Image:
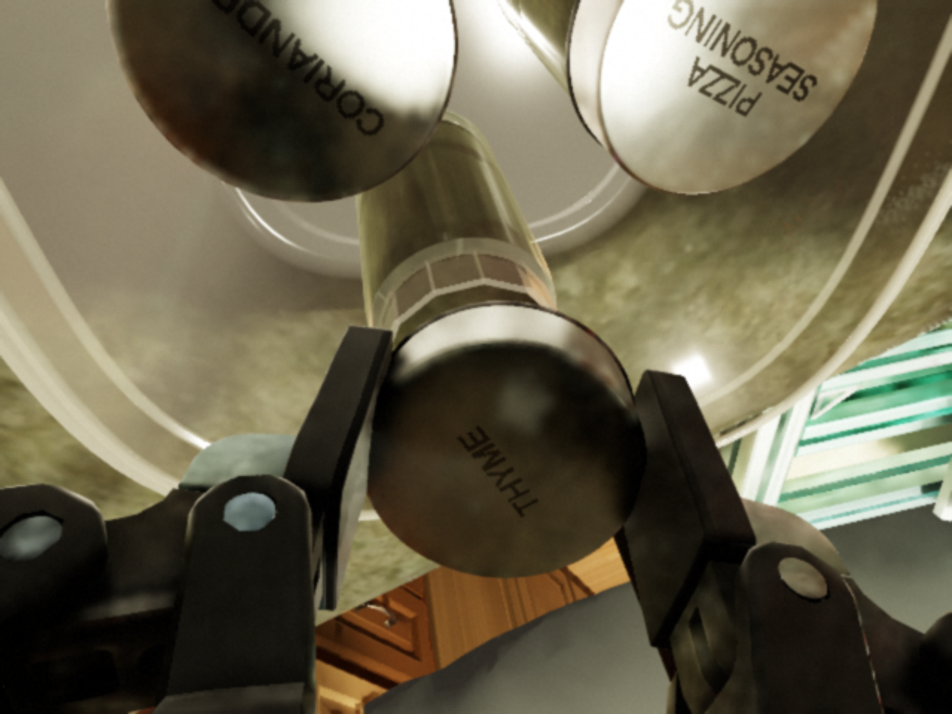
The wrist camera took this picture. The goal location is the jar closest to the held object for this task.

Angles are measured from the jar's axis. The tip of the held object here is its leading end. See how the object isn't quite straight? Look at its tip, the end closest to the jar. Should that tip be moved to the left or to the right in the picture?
Left
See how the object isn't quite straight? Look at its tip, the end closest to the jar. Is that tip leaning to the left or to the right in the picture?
Right
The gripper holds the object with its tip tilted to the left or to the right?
The tip is tilted to the right.
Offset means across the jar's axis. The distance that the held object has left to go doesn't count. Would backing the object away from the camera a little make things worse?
No
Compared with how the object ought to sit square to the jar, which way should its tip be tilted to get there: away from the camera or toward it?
Toward it
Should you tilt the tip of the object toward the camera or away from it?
toward
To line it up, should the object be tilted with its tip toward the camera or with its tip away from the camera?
Tilt it 19° with its tip toward the camera.
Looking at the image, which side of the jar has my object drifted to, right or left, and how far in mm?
Right, 2 mm
